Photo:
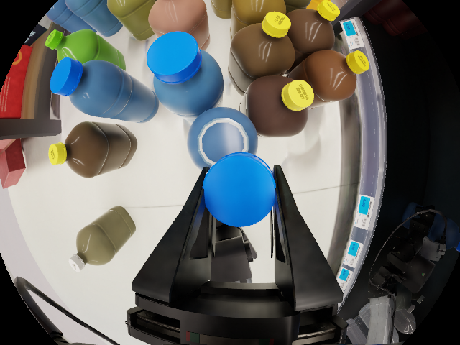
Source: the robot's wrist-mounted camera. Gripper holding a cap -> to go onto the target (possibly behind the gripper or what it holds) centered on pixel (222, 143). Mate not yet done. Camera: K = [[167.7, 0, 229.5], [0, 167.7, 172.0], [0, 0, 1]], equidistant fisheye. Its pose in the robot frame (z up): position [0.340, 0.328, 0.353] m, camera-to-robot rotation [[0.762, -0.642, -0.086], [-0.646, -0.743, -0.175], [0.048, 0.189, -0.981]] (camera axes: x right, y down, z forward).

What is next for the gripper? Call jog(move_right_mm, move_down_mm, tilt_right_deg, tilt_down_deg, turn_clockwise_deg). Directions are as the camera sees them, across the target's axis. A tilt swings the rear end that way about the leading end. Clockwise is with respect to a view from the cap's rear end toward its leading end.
jog(-11.4, -26.8, 11, 2, 0)
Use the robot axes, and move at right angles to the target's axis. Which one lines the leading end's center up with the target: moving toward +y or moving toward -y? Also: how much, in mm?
+y, 27.8 mm
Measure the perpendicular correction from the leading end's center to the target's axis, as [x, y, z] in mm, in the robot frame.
[8.6, 27.8, 0.0]
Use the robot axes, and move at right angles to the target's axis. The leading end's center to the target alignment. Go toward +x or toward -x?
+x
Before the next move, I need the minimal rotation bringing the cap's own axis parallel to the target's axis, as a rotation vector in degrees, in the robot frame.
[8, 7, 0]
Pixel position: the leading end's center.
[241, 185]
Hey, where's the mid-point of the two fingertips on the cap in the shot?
[240, 172]
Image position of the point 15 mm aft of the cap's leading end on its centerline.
[239, 191]
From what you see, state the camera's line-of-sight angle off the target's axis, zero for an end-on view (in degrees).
1°
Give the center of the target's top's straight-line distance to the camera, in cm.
11.7 cm
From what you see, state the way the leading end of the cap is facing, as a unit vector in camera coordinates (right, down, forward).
[0.14, -0.15, 0.98]
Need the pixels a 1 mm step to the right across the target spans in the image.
1.4
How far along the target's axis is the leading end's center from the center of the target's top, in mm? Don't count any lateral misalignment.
Can't tell exactly from nearly end-on: probably 7 to 20 mm. A look from the side would settle it.
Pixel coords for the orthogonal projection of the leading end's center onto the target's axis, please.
[223, 143]
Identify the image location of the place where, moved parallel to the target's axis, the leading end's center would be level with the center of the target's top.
[239, 181]
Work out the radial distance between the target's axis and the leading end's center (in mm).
29.1 mm
